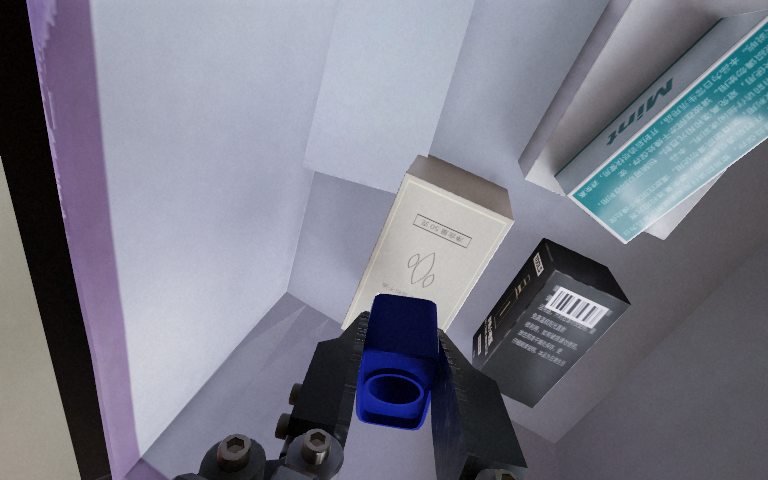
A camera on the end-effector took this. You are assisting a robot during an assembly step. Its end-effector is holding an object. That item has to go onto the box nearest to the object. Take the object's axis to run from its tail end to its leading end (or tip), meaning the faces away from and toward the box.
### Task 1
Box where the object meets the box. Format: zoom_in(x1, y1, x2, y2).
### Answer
zoom_in(310, 50, 690, 430)
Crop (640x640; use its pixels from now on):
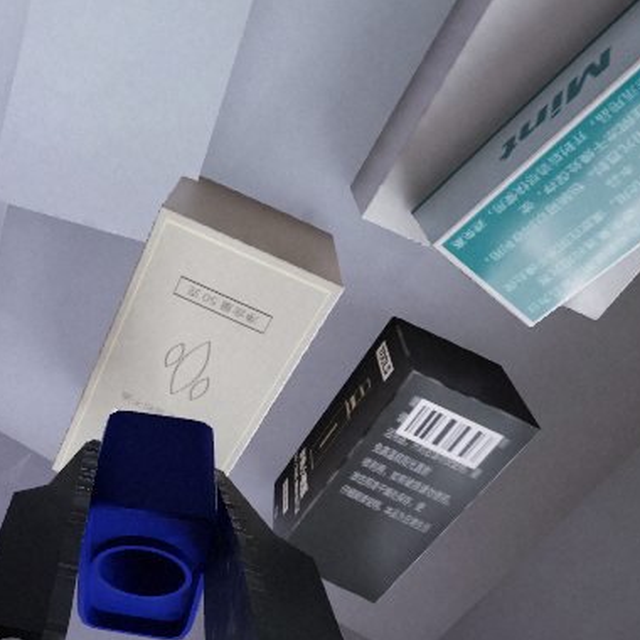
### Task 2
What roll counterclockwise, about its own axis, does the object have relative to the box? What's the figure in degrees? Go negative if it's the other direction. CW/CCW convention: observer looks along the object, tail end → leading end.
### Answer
15
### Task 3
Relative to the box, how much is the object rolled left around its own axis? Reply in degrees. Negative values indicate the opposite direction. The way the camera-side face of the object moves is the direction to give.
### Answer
15
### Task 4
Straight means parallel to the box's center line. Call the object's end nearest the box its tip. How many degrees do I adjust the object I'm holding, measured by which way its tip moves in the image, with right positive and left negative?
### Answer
8°
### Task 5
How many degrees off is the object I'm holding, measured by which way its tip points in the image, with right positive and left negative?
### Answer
-8°
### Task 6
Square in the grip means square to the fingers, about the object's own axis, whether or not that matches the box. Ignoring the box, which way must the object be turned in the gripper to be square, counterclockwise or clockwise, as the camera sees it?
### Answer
It must be turned clockwise in the gripper.
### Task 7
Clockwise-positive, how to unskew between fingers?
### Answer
+7°
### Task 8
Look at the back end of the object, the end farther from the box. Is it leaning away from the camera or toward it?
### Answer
Away
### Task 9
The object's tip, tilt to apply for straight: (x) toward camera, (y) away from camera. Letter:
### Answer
y
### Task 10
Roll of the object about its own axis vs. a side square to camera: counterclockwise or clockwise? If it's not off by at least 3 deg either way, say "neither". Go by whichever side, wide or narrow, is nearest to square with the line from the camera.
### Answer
neither
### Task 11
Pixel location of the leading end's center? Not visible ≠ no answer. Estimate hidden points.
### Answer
(152,478)
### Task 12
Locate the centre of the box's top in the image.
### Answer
(178,391)
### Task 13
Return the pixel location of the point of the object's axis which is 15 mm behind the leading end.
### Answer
(145,536)
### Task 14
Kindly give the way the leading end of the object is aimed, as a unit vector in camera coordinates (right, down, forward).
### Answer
[0.13, -0.62, 0.77]
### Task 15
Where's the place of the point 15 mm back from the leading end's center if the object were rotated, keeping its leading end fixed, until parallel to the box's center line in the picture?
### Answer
(138,525)
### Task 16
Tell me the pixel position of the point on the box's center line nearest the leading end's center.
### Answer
(153,477)
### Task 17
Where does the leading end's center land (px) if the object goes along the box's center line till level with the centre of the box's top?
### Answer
(177,392)
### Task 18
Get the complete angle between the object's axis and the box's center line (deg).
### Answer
14
